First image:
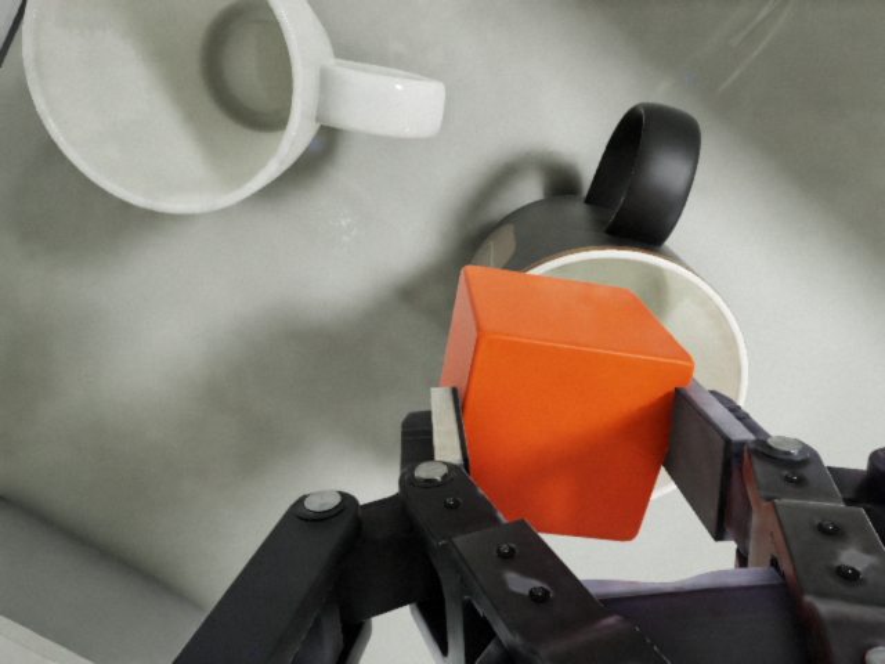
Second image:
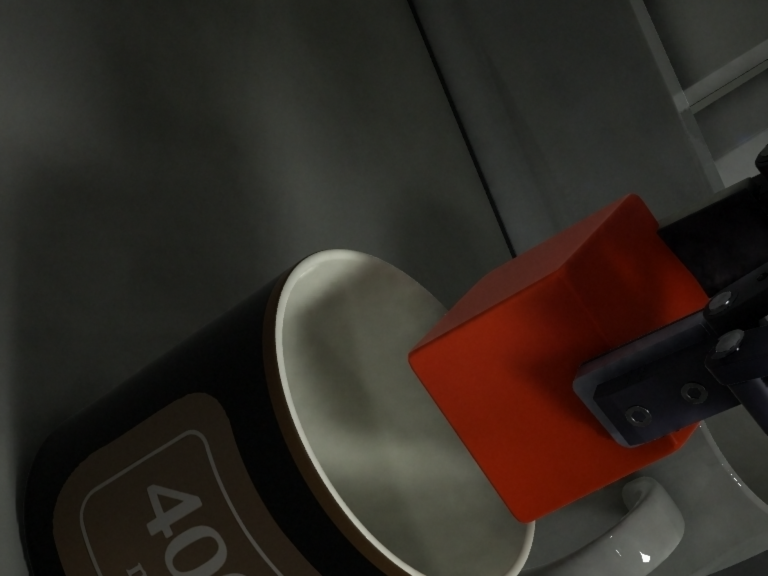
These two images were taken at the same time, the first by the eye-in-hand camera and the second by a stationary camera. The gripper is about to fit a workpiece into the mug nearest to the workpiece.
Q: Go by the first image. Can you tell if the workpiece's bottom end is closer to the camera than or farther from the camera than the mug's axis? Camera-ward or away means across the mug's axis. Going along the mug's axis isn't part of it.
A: closer

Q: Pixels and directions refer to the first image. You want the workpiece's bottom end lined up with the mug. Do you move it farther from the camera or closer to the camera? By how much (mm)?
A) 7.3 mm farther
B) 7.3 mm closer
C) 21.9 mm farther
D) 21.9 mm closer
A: C

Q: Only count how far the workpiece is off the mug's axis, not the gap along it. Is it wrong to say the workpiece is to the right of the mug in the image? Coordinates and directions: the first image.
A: Yes

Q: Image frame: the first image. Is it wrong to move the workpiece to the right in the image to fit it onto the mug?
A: No

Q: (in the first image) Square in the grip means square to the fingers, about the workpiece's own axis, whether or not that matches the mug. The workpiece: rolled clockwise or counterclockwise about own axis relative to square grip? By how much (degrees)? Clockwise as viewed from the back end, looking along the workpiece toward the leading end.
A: 13 degrees clockwise

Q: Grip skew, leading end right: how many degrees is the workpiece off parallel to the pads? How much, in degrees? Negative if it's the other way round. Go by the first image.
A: 0

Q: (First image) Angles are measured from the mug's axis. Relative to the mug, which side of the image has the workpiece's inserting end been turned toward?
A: Left

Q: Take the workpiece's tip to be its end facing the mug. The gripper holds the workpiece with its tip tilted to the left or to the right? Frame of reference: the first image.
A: The tip is tilted to the left.

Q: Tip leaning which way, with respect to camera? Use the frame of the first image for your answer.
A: Toward the camera.

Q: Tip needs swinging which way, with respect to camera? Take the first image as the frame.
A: Away from the camera.
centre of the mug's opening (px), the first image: (598, 391)
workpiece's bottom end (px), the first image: (528, 355)
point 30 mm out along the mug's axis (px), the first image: (617, 441)
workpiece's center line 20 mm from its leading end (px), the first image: (541, 387)
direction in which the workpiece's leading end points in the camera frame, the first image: [-0.05, -0.38, 0.92]
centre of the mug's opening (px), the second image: (411, 417)
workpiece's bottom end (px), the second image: (501, 398)
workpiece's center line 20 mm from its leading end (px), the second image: (562, 365)
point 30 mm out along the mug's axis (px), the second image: (507, 362)
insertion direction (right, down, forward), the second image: [-0.73, 0.45, 0.51]
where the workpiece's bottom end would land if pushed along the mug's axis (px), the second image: (474, 413)
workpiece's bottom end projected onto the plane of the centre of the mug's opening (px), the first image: (526, 344)

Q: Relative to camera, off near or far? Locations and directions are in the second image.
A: Far

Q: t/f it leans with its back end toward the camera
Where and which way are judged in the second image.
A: true
